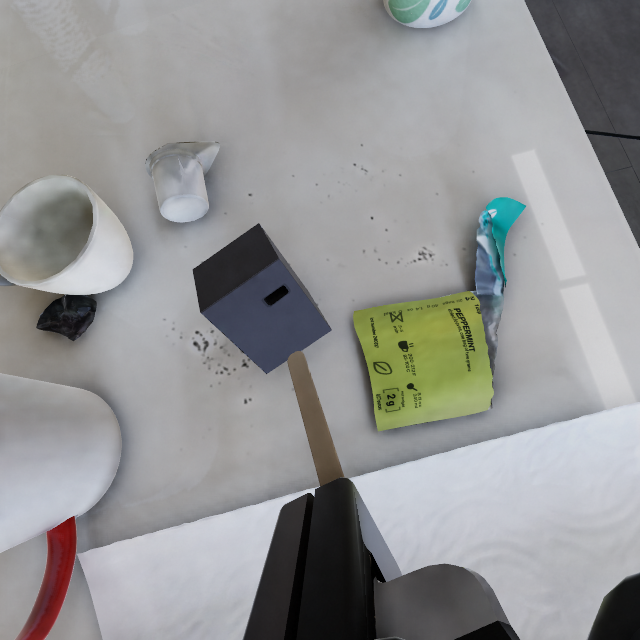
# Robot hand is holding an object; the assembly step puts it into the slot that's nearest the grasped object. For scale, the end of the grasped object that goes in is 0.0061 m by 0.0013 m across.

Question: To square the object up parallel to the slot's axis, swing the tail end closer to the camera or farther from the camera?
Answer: Farther
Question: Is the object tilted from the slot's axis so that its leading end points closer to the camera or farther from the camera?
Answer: Farther
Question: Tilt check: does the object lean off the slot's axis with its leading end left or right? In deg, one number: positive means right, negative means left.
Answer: 5
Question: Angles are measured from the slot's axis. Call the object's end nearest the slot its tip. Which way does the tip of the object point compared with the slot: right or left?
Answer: Right
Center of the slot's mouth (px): [276, 295]
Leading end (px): [294, 353]
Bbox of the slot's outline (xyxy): [264, 285, 288, 305]
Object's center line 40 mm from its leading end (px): [327, 468]
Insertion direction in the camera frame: [-0.34, -0.57, 0.75]
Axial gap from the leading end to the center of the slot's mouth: 33 mm
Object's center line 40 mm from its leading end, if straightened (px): [344, 464]
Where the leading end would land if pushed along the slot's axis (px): [269, 298]
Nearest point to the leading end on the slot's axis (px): [302, 350]
